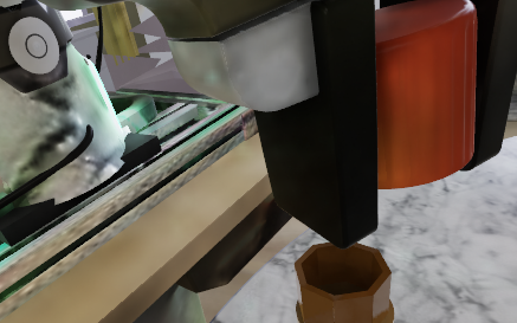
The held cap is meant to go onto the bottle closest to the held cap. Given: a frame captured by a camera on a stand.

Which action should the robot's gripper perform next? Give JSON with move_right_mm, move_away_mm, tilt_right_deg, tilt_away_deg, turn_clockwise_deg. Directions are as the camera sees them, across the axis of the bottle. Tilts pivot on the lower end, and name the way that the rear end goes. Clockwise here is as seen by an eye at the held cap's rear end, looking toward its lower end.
{"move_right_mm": -8.8, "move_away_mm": -6.2, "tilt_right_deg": 3, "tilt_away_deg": 1, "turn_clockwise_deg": 0}
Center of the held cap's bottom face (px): (392, 155)
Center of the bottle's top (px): (339, 267)
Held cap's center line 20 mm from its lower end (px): (392, 30)
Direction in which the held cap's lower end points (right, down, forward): [0.28, 0.78, 0.57]
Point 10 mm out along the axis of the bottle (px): (338, 228)
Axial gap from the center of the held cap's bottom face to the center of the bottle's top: 21.5 mm
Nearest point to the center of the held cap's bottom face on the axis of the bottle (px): (336, 174)
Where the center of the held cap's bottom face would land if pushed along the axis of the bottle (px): (386, 249)
